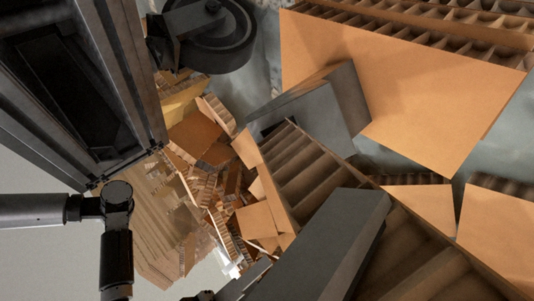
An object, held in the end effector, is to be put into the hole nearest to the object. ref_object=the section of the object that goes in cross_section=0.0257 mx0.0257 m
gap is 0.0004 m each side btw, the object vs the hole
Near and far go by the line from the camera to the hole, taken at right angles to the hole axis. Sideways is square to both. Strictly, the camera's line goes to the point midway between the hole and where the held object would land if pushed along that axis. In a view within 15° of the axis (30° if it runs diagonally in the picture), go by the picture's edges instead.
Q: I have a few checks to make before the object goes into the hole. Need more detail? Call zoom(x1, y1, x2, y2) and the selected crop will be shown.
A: zoom(230, 100, 370, 240)
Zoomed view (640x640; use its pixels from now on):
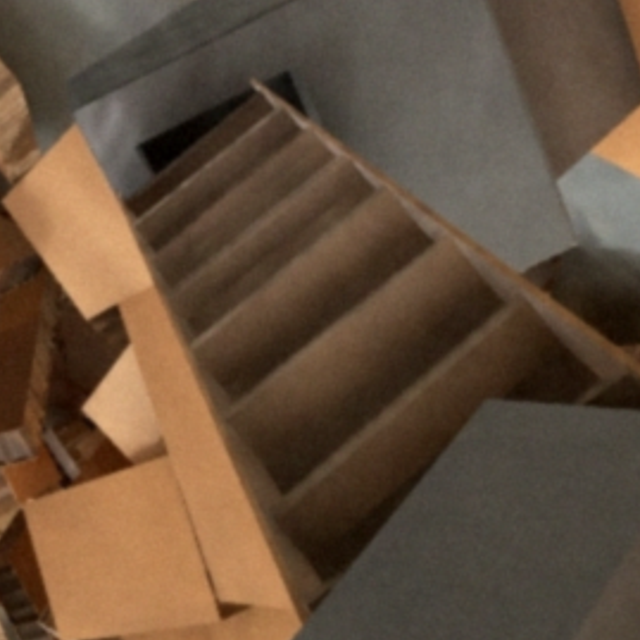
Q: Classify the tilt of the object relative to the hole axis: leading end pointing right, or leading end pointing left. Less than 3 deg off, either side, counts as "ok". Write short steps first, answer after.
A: Leading end at (236, 200)
50 mm back along its center line: (335, 324)
If it were straight, that would be at (308, 345)
The difference has a component of 32.8 px right
At about 9.38 px/mm, that's 32.8 / 9.38 = 3.5 mm
Its back end leans asin(3.5 / 50) = 4° that way, so its leading end points left
=> left
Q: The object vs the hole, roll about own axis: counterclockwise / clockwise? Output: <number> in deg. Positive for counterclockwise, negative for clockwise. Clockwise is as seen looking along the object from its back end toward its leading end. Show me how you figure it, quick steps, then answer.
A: Across its leading end, its midline runs from (169, 255) to (304, 144)
Matched to the hole, that would run from (159, 241) to (313, 160)
So it's rolled about 12° counterclockwise
=> +12
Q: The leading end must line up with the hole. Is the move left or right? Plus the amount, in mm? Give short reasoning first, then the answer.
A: Leading end at (236, 200), hole at (251, 182)
Gap along the axis ≈ 4.8 mm
Pushed straight in, it lands at (231, 190)
Its miss has a component of 21.4 px left
Scale that way ≈ 6.64 px/mm
Offset = 21.4 / 6.64 = 3.2 mm
=> 3.2 mm right
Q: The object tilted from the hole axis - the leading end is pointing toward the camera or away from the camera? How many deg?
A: 1 deg away
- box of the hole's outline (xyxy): [134, 65, 363, 292]
